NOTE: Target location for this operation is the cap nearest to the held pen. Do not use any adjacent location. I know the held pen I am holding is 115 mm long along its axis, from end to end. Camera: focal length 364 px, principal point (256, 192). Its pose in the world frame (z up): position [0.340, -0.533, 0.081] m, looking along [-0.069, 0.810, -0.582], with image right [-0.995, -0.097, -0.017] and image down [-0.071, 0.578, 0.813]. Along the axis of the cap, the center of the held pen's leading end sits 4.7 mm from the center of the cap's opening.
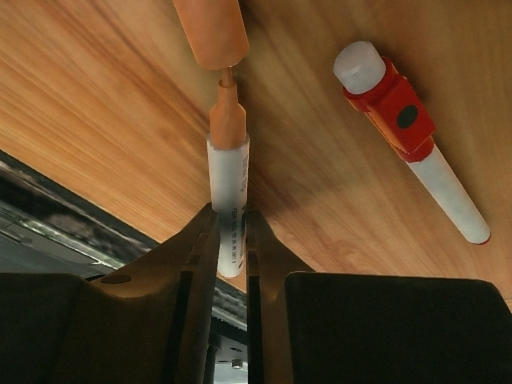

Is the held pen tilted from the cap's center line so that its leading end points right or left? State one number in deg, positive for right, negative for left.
15
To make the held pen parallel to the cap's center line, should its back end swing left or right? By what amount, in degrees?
15° right
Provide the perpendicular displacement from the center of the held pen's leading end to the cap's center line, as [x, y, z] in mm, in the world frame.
[-0.4, -0.1, 2.1]
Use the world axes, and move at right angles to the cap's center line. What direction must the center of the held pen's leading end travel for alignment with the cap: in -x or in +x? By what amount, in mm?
0 mm
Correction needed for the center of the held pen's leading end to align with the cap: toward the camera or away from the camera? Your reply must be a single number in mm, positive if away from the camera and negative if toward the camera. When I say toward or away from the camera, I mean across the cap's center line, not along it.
-2
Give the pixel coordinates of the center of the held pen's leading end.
(227, 65)
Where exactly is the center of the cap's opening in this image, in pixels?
(222, 54)
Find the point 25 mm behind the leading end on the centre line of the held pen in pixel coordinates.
(228, 139)
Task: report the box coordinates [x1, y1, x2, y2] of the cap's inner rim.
[200, 40, 245, 69]
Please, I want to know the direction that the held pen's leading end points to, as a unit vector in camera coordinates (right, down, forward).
[0.05, -0.60, -0.79]
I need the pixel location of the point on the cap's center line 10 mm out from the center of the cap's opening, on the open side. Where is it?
(234, 88)
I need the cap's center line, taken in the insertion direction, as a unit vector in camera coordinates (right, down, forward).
[-0.21, -0.57, -0.79]
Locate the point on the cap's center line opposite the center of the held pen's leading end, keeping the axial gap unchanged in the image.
(228, 70)
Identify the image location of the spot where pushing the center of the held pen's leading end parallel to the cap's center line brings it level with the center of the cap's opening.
(221, 49)
